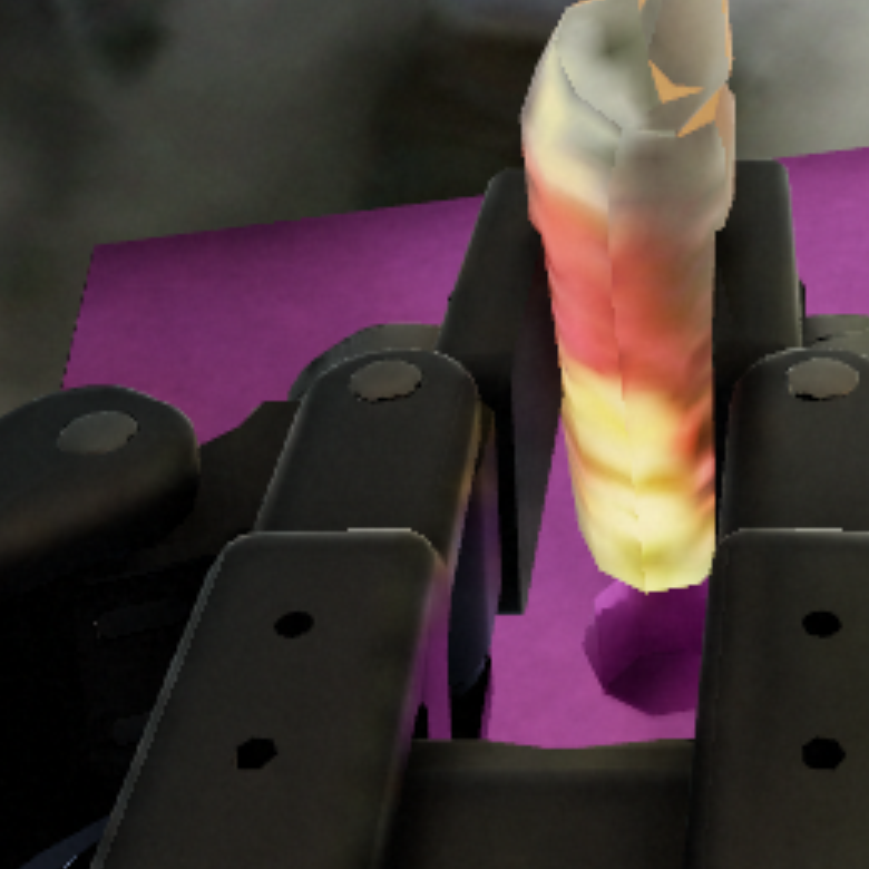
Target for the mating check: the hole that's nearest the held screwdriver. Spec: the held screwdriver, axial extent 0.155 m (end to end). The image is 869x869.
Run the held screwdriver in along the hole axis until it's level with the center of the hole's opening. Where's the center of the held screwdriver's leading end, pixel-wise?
(671, 650)
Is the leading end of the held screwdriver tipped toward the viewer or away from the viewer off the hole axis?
Away
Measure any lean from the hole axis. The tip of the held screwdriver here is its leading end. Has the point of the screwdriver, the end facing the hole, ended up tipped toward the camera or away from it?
Away from it
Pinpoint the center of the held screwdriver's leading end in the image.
(661, 512)
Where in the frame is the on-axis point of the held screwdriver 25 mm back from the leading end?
(647, 378)
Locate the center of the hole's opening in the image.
(667, 634)
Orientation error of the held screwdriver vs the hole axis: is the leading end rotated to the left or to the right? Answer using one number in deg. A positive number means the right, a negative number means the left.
1
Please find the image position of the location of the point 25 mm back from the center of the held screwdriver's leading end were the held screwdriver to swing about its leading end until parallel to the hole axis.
(649, 348)
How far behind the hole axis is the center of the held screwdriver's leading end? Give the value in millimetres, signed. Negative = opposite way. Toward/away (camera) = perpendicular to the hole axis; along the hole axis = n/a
-2.1
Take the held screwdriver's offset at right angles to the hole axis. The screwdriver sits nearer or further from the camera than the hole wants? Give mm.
Nearer, 2.1 mm.
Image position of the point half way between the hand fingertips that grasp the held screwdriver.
(641, 263)
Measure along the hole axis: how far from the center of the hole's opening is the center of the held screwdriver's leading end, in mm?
23.8 mm
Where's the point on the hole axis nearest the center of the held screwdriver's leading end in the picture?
(657, 497)
